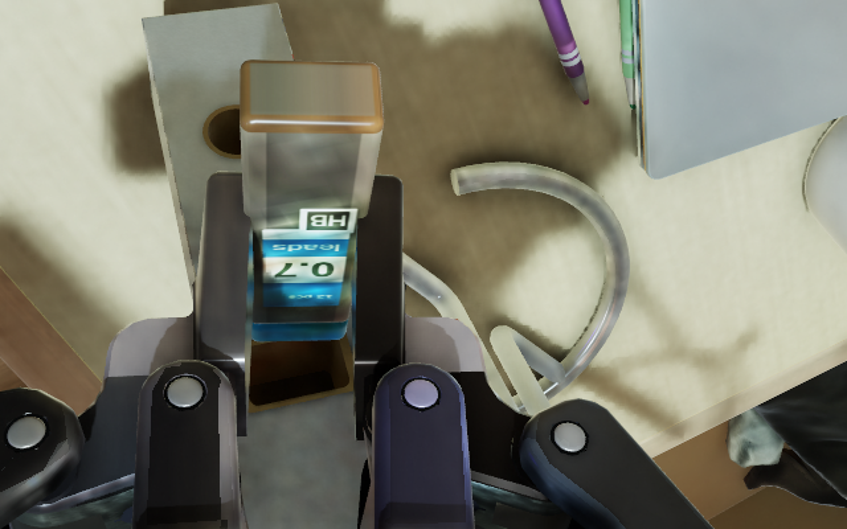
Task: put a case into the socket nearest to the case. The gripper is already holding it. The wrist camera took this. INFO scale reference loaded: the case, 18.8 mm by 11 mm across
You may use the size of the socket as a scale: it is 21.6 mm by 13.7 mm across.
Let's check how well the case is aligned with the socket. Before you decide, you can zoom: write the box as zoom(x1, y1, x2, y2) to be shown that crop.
zoom(60, 40, 520, 500)
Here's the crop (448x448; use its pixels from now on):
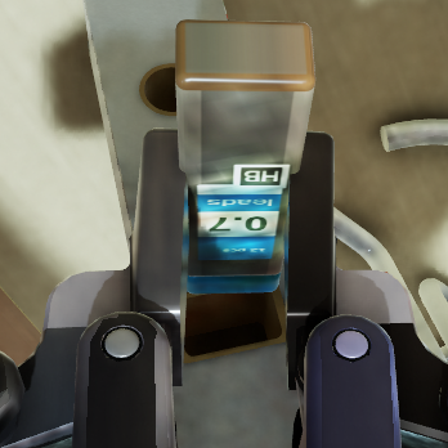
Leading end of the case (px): (231, 271)
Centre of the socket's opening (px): (228, 318)
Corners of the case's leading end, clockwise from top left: (184, 248), (275, 246), (278, 294), (184, 296)
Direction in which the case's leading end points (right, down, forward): [-0.14, 0.46, 0.88]
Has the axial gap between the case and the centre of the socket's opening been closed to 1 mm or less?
No
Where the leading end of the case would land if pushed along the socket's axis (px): (227, 312)
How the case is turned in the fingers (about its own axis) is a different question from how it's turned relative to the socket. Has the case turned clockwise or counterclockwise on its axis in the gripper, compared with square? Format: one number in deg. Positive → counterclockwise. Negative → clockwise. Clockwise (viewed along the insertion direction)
2
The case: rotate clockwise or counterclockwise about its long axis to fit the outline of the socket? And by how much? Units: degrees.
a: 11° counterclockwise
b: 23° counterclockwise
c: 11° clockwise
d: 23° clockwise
a
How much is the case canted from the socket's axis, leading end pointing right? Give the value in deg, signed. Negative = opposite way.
0
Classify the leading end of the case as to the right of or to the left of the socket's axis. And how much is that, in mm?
Left, 0.3 mm
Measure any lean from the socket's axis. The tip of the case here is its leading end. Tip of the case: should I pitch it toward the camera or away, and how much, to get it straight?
Toward, 2°
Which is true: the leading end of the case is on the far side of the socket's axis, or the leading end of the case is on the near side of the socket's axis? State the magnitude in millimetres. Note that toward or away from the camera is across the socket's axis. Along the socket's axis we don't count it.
Far side, 1.6 mm
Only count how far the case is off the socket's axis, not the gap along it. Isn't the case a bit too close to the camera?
No
